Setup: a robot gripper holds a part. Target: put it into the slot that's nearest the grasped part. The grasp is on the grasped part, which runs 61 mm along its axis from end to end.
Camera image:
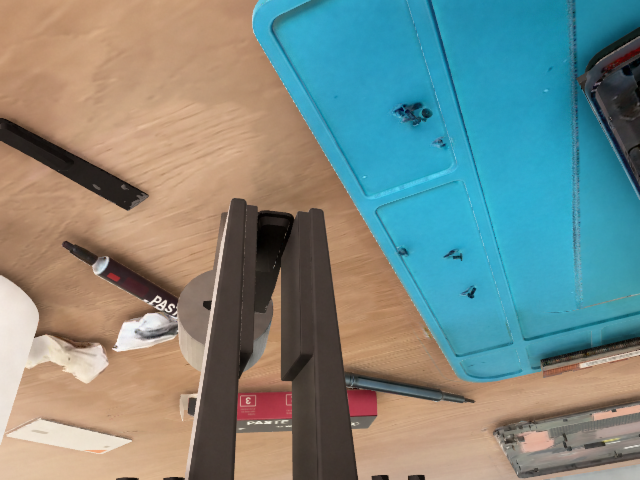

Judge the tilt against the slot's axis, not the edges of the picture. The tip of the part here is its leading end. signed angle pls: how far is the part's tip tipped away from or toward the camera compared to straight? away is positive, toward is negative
+4°

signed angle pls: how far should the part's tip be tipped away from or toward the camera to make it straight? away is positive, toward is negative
-4°

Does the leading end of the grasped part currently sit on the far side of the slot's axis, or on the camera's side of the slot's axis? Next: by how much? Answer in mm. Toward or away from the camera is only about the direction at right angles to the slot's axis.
Camera's side, 10.4 mm

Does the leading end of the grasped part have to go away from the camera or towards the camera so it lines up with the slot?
Away

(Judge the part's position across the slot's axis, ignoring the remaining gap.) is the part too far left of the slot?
no

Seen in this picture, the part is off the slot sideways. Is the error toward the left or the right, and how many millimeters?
Toward the right, 7.0 mm

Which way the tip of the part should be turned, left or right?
It should be turned to the right.
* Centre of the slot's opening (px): [226, 306]
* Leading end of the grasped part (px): [244, 313]
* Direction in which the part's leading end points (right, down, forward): [-0.27, 0.55, 0.79]
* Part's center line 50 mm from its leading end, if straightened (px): [256, 225]
